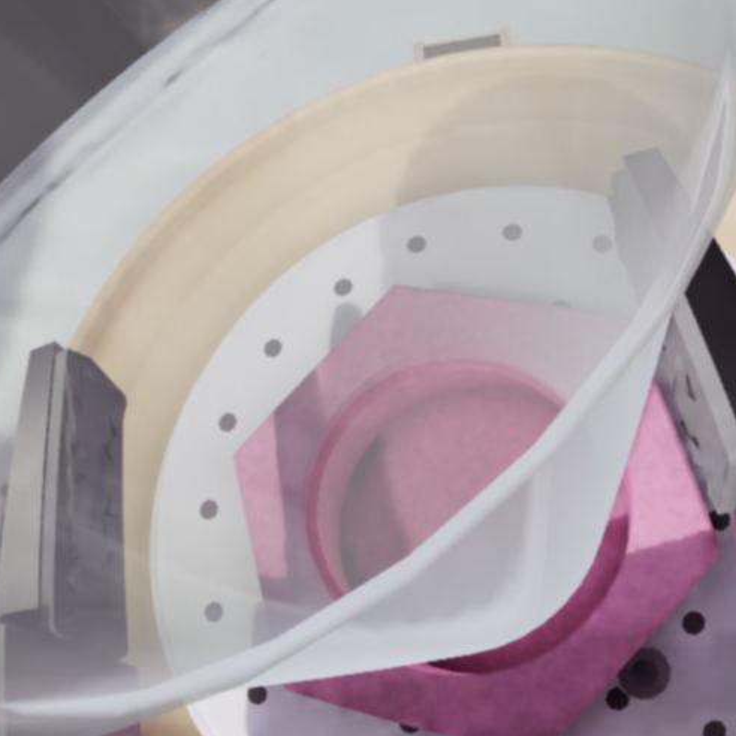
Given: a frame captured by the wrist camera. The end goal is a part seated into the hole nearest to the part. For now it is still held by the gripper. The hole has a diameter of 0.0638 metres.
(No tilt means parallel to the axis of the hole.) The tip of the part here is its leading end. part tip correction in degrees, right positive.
-1.8
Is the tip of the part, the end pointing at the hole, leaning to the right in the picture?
Yes
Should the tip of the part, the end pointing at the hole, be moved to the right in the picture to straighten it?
No
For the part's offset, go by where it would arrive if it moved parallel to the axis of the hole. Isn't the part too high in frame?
No
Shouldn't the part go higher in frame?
Yes
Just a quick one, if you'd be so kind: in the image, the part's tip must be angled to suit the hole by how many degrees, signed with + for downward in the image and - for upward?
-2.6°
